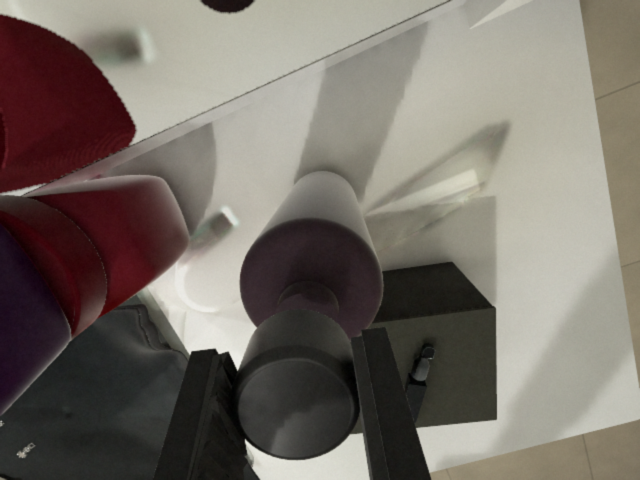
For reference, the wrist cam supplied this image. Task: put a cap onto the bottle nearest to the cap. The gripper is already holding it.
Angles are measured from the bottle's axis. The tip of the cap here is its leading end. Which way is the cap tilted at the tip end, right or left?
Left

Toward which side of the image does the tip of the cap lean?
Left

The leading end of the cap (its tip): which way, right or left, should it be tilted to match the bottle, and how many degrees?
Right, 2°

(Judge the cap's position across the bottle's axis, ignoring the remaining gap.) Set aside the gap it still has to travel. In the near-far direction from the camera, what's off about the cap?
It's too near the camera.

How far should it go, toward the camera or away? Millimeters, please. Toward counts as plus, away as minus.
-3 mm

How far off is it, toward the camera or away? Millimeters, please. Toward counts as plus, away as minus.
+3 mm

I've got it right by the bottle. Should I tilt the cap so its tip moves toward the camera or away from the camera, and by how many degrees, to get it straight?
Tip toward the camera, 5°

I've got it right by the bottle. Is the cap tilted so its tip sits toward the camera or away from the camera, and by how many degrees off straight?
Tip away from the camera, 5°
